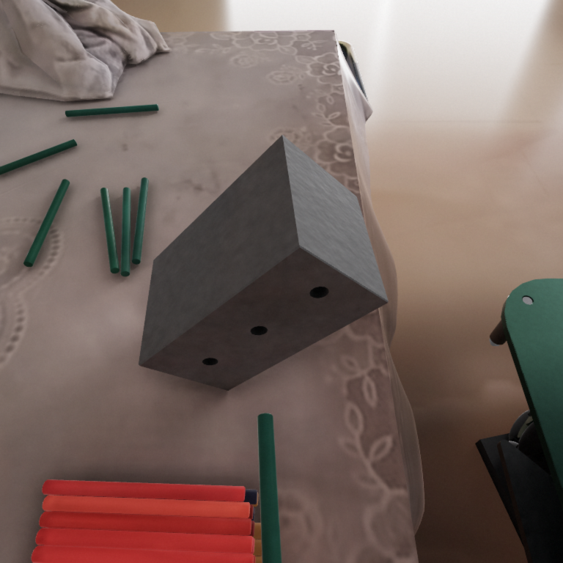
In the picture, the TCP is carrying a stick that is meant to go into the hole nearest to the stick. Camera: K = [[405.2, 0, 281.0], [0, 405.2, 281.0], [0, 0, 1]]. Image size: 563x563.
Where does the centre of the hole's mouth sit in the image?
[259, 330]

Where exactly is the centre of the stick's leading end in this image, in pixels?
[265, 415]

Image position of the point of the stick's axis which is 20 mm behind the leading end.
[268, 484]

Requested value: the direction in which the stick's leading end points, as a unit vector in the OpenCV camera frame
[-0.07, -0.77, 0.64]

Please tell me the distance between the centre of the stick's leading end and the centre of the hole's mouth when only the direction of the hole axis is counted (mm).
31.2

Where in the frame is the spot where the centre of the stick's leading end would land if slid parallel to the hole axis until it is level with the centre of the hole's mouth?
[259, 330]

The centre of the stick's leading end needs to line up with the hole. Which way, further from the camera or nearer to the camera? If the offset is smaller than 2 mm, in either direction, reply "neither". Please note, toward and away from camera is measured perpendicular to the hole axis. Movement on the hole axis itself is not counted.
neither

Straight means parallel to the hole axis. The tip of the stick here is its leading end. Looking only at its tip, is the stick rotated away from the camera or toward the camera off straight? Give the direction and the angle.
Away from the camera, 2°

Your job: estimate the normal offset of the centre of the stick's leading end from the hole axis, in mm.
0.4
